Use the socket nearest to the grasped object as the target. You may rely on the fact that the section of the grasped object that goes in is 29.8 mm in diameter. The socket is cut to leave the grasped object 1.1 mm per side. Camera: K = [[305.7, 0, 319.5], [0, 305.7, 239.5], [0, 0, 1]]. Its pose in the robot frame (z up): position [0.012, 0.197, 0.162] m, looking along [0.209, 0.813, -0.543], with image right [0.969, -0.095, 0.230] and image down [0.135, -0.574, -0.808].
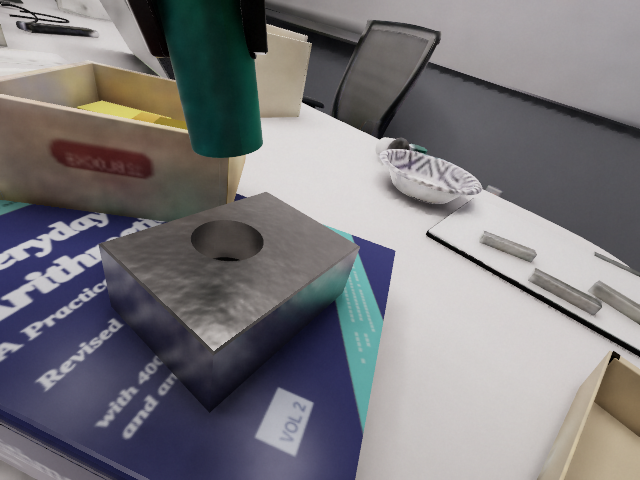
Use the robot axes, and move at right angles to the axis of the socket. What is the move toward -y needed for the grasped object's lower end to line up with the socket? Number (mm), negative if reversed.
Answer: 16.7
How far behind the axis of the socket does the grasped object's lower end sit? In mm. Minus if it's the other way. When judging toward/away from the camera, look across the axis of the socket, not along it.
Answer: 17.1
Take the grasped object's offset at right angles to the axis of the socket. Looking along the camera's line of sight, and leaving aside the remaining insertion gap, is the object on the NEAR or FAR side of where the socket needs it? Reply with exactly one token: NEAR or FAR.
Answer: FAR
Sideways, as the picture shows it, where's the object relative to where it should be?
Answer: Too far left
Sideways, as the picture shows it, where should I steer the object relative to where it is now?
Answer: Further right
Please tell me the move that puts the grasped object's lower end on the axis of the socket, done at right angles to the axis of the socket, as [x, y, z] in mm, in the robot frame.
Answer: [4.8, -16.7, 0.0]
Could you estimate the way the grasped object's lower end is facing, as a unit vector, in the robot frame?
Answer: [0.23, 0.01, -0.97]
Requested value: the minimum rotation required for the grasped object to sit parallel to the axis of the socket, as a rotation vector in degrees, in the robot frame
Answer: [-1, 13, 0]
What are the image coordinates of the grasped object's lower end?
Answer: (228, 146)
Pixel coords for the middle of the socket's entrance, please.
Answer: (228, 238)
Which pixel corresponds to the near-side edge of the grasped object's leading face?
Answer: (227, 158)
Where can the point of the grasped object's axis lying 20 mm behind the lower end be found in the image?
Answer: (220, 96)
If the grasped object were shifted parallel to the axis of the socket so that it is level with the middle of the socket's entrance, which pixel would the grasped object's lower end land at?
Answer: (223, 218)
